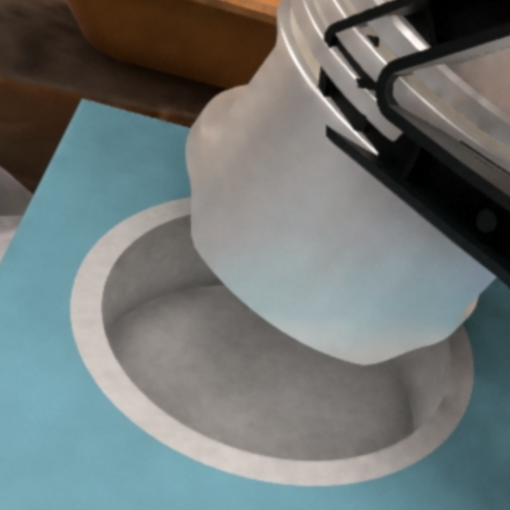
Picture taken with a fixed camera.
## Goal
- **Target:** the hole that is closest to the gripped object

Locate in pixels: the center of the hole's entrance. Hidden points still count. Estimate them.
(288, 319)
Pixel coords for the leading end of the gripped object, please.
(320, 238)
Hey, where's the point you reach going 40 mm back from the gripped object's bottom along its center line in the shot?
(467, 63)
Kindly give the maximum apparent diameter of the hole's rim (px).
357 px
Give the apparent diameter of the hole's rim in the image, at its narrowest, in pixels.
240 px
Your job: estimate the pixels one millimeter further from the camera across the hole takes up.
4.1
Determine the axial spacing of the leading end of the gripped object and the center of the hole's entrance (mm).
10.3 mm
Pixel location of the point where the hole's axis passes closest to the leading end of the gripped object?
(305, 274)
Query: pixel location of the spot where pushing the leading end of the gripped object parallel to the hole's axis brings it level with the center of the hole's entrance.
(304, 282)
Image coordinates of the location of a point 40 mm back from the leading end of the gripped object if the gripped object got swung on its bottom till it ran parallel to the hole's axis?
(397, 31)
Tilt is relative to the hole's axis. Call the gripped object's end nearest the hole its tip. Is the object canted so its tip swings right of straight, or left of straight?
Left
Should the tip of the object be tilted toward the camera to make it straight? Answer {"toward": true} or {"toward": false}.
{"toward": false}
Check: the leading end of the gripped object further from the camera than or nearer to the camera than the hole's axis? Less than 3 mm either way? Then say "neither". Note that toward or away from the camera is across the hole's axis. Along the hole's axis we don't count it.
further
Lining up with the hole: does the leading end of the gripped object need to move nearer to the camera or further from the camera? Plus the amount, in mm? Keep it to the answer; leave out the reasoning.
nearer, 10.3 mm
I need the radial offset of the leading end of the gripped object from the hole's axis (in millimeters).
10.3 mm
